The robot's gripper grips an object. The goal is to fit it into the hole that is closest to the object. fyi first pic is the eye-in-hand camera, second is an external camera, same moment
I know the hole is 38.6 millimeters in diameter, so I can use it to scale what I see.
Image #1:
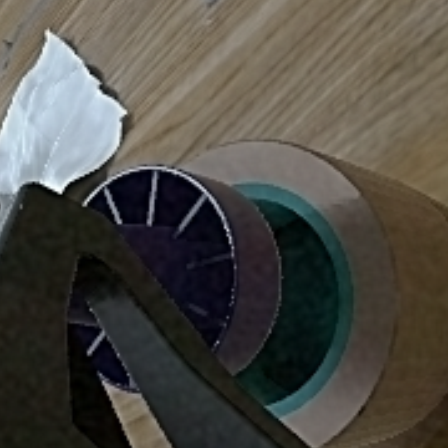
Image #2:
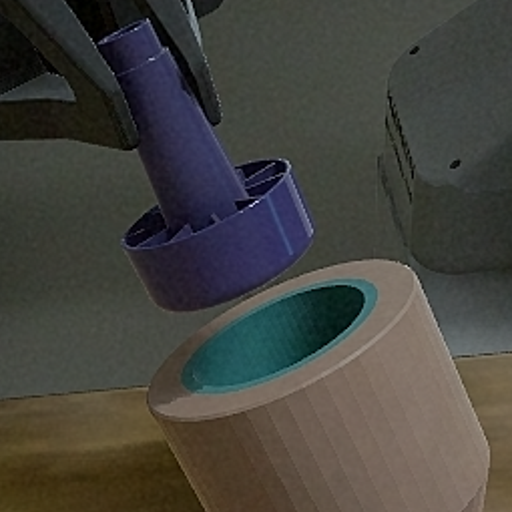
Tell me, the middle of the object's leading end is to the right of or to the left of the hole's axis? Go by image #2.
Left
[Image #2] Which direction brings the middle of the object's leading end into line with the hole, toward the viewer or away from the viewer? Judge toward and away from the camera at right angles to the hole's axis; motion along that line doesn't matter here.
Away
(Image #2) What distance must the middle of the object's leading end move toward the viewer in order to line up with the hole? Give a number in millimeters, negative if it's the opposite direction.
-2.2
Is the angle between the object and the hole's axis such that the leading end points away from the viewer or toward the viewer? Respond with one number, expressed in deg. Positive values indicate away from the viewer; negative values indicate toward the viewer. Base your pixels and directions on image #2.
1
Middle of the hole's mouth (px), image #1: [243, 302]
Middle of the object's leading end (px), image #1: [197, 283]
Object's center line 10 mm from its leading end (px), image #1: [162, 280]
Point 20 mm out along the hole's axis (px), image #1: [181, 299]
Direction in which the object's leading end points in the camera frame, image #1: [0.54, 0.03, 0.84]
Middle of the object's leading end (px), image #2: [237, 272]
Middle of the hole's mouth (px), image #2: [277, 334]
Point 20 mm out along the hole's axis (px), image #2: [236, 248]
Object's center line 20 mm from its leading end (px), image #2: [194, 180]
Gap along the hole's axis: 16.1 mm
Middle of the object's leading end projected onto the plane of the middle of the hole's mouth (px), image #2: [271, 341]
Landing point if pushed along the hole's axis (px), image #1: [246, 287]
